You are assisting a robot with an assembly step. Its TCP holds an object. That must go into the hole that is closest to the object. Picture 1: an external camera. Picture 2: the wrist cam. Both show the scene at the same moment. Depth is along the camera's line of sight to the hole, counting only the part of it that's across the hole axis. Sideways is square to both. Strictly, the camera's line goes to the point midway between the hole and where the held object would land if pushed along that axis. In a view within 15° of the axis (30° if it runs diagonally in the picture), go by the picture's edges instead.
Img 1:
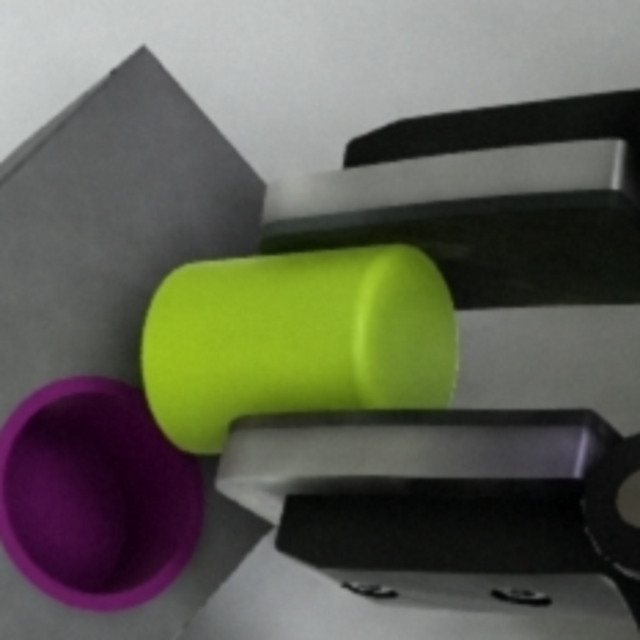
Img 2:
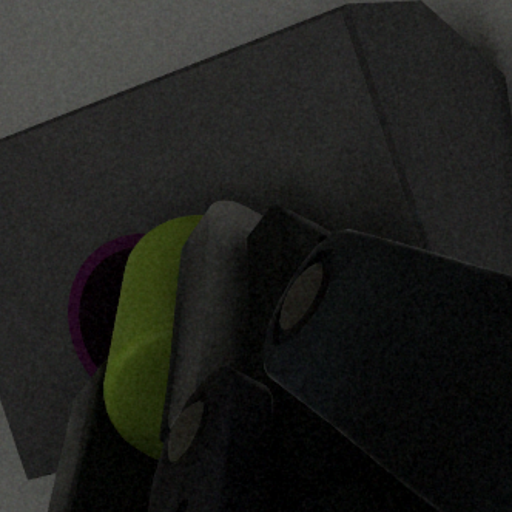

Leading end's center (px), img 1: (195, 358)
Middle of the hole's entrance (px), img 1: (97, 492)
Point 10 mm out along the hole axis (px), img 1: (143, 474)
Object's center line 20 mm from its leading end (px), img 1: (372, 352)
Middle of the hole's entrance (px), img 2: (148, 323)
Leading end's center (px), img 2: (203, 281)
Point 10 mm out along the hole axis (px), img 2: (110, 343)
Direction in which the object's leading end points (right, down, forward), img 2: [-0.02, -0.44, 0.90]
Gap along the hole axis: 7.9 mm
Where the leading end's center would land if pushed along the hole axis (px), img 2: (230, 267)
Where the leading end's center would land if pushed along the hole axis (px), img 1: (158, 376)
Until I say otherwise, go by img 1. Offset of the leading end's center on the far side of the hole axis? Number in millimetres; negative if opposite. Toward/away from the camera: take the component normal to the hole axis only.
12.3
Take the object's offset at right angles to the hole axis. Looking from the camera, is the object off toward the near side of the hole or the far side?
Far side
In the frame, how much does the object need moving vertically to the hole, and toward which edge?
8.6 mm, toward the bottom edge
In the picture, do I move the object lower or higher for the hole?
Move it lower in the picture.
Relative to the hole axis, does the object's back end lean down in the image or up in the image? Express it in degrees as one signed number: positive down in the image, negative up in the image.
19
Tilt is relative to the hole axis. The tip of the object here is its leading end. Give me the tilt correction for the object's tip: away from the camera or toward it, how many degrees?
Away from the camera, 22°
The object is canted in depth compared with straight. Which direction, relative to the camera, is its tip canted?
Toward the camera
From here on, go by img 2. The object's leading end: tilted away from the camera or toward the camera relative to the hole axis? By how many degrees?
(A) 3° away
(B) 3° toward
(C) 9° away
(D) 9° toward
C
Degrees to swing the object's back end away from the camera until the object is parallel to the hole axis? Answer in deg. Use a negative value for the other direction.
9
